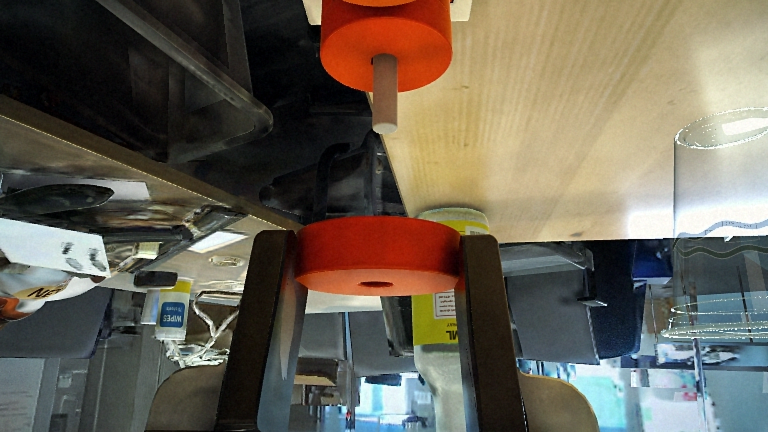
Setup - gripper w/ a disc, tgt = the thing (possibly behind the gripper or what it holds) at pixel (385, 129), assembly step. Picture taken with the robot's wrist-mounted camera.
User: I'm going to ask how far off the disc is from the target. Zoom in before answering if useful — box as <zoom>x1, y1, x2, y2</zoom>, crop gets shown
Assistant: <zoom>250, 10, 560, 320</zoom>
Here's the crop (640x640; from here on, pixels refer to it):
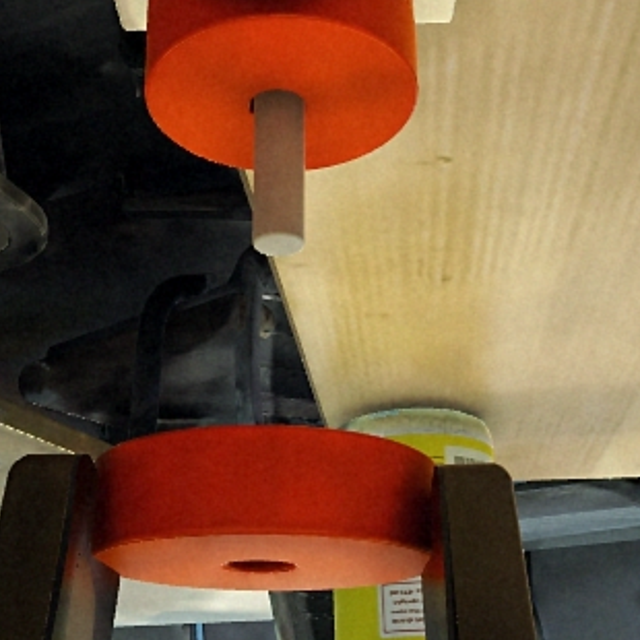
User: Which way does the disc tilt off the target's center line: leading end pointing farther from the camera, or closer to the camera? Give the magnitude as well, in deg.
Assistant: 0.4 deg farther
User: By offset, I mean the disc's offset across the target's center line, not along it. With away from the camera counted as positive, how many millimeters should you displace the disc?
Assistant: 15.3 mm
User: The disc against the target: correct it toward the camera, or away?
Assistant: away
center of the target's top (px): [279, 246]
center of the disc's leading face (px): [265, 472]
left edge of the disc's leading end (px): [94, 471]
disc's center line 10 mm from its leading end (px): [264, 565]
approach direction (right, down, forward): [0.00, -0.96, 0.28]
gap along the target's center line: 34.0 mm
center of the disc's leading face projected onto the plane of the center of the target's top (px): [266, 188]
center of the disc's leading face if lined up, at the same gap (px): [278, 502]
